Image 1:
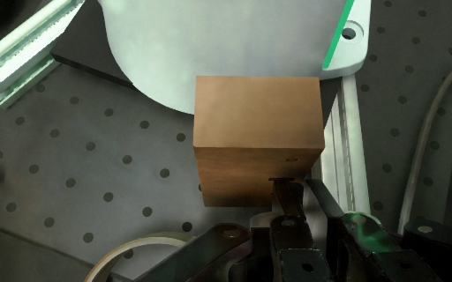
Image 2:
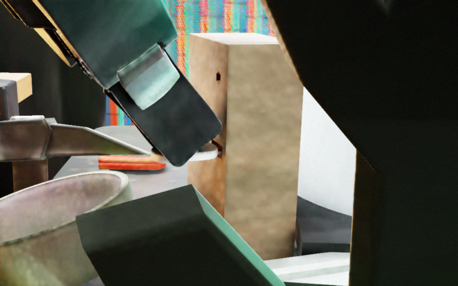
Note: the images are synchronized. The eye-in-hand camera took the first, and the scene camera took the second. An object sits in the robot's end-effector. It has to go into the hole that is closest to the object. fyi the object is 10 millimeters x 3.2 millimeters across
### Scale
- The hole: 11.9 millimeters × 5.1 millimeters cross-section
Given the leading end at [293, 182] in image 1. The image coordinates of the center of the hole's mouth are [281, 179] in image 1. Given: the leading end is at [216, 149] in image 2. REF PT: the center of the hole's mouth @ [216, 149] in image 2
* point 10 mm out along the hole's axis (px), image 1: [282, 201]
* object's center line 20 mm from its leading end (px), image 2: [162, 154]
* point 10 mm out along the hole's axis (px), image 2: [190, 150]
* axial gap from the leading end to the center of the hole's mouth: 2.0 mm
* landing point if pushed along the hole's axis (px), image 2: [221, 149]
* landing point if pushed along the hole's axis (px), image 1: [293, 178]

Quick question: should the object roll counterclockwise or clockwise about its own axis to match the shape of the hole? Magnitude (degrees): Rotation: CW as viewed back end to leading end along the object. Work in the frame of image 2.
counterclockwise, 6.9 deg

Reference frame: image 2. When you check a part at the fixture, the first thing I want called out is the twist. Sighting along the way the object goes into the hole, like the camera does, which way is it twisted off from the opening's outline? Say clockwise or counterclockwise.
clockwise

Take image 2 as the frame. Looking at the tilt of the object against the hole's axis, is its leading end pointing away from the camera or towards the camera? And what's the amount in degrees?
towards, 0.3 deg

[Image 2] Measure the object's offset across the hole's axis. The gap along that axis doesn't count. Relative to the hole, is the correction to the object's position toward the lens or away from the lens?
Away from the lens
